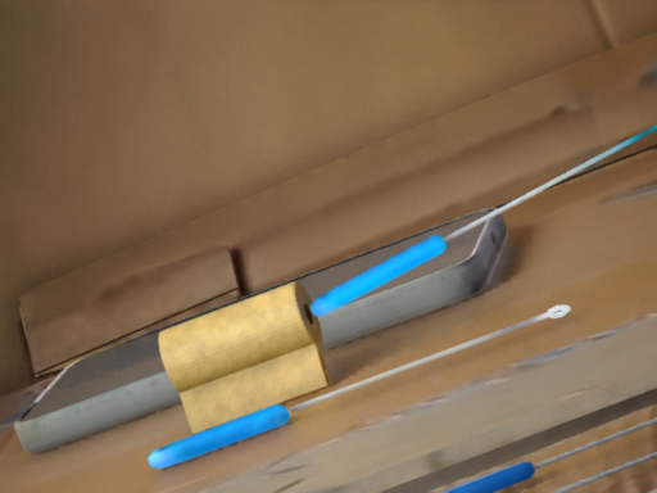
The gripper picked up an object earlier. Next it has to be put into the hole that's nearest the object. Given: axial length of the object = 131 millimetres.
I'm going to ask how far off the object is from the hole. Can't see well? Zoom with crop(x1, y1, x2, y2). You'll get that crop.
crop(270, 250, 400, 380)
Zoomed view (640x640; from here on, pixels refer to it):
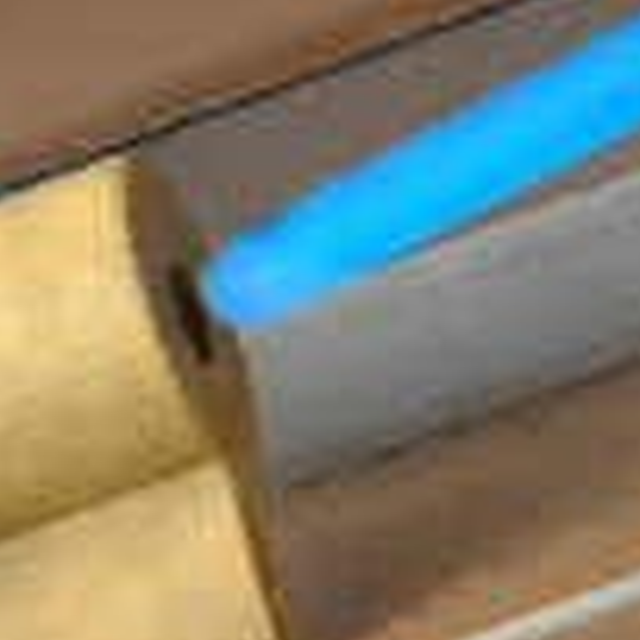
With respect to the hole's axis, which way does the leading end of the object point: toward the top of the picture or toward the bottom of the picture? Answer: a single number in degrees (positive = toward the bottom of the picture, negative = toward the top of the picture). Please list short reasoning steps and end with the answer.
Leading end at [206, 301]
20 mm back along its center line: [492, 148]
If it were straight, that would be at [506, 189]
The difference has a component of 43.9 px toward the top of the picture
At about 16.55 px/mm, that's 43.9 / 16.55 = 2.7 mm
Its tail end leans asin(2.7 / 20) = 8° that way, so its leading end points toward the bottom of the picture
So: 8
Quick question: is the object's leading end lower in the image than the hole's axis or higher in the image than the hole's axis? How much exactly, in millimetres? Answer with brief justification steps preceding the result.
Leading end at [206, 301], hole at [191, 312]
Gap along the axis ≈ 0.7 mm
Pushed straight in, it lands at [195, 305]
Its miss has a component of 5.4 px toward the top of the picture
Scale that way ≈ 16.49 px/mm
Offset = 5.4 / 16.49 = 0.3 mm
So: Higher, 0.3 mm
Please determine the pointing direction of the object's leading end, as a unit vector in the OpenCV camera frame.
[-0.87, 0.47, 0.13]
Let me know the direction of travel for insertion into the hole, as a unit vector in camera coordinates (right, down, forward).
[-0.92, 0.34, 0.21]
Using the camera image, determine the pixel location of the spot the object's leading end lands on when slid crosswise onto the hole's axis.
[201, 308]
